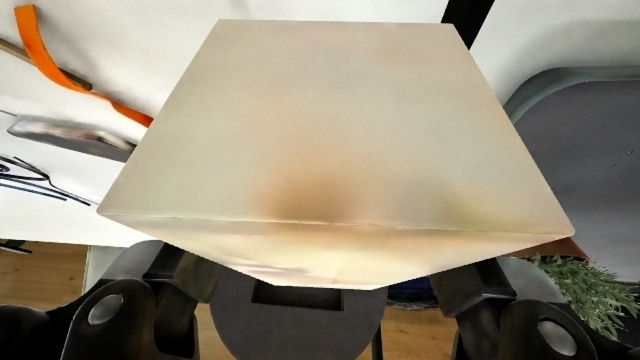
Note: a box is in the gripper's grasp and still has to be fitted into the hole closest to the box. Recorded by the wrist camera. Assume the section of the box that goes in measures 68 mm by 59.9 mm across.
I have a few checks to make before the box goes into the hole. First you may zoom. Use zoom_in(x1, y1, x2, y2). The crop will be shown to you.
zoom_in(150, 0, 510, 360)
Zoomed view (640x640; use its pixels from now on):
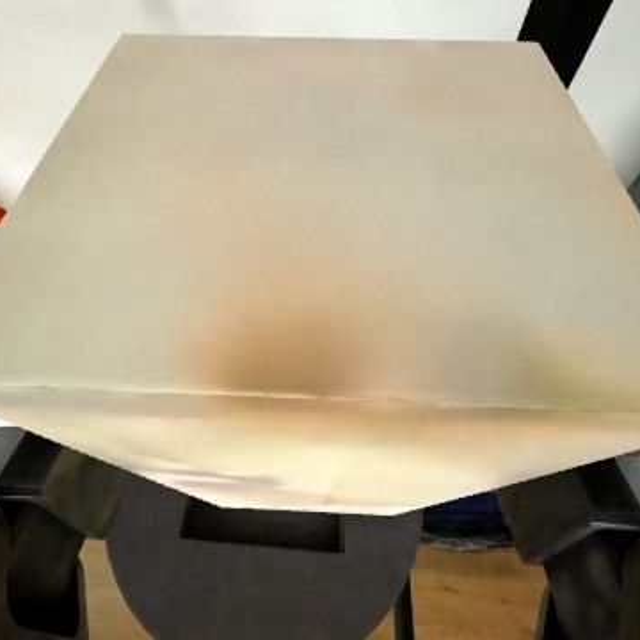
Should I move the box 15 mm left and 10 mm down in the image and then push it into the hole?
Not yet. Swing the box's tail end 7° right and 3° up in the image, pivoting on its leading end. Twist it 2° clockwise, as seen from its tail end. Then make that move, and push it straight in.
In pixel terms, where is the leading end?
(309, 433)
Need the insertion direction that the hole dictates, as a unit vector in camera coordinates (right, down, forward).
[-0.12, 0.55, 0.82]
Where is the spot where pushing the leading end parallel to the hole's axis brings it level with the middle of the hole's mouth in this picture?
(303, 446)
